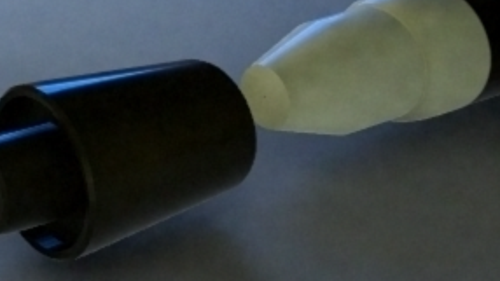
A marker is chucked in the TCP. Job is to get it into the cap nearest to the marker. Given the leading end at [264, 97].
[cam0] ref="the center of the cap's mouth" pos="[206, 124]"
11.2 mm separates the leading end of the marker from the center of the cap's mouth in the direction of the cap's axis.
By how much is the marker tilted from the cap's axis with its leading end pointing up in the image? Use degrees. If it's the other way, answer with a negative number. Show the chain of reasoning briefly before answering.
Leading end at [264, 97]
30 mm back along its center line: [438, 43]
If it were straight, that would be at [436, 48]
The difference has a component of 4.5 px up in the image
At about 7.84 px/mm, that's 4.5 / 7.84 = 0.6 mm
Its rear end leans asin(0.6 / 30) = 1° that way, so its leading end points down in the image
Answer: -1

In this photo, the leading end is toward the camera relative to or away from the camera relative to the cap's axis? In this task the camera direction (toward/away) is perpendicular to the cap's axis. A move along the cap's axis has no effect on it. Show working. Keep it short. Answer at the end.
Leading end at [264, 97], cap at [206, 124]
Gap along the axis ≈ 11.2 mm
Pushed straight in, it lands at [192, 117]
Its miss has a component of 11.3 px away from the camera
Scale that way ≈ 5.58 px/mm
Offset = 11.3 / 5.58 = 2.0 mm
Answer: Away

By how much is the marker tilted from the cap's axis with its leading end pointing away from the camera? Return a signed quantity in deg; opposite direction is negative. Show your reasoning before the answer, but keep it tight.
Leading end at [264, 97]
30 mm back along its center line: [438, 43]
If it were straight, that would be at [436, 48]
The difference has a component of 3.9 px toward the camera
At about 6.36 px/mm, that's 3.9 / 6.36 = 0.6 mm
Its rear end leans asin(0.6 / 30) = 1° that way, so its leading end points away from the camera
Answer: 1

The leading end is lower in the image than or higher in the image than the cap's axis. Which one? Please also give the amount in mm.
Higher, 1.2 mm

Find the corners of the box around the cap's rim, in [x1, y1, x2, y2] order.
[163, 61, 254, 187]

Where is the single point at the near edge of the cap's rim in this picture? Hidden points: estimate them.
[248, 112]

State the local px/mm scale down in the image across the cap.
9.0
